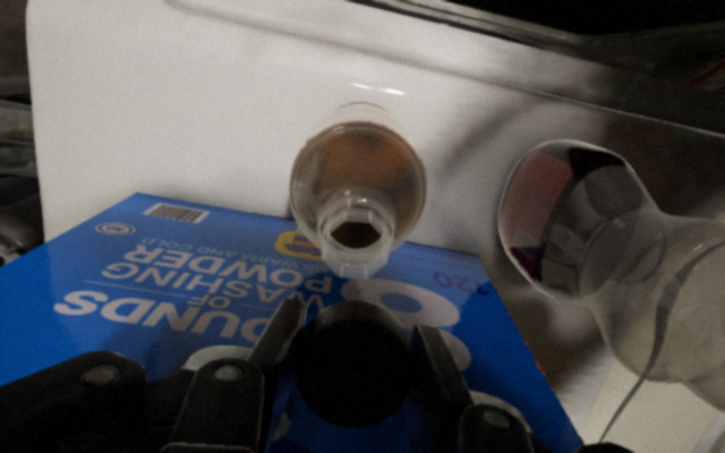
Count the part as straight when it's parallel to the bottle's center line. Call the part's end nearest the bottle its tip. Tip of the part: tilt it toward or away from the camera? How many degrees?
Toward, 12°
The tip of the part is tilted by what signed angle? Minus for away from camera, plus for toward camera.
-12°
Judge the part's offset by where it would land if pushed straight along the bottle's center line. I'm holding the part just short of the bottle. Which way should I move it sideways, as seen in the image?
Left.
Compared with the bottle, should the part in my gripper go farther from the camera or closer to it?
It should go closer to the camera.
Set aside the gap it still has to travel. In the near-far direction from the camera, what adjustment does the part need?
Move it nearer the camera.
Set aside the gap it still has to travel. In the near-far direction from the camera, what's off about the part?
It's too far from the camera.
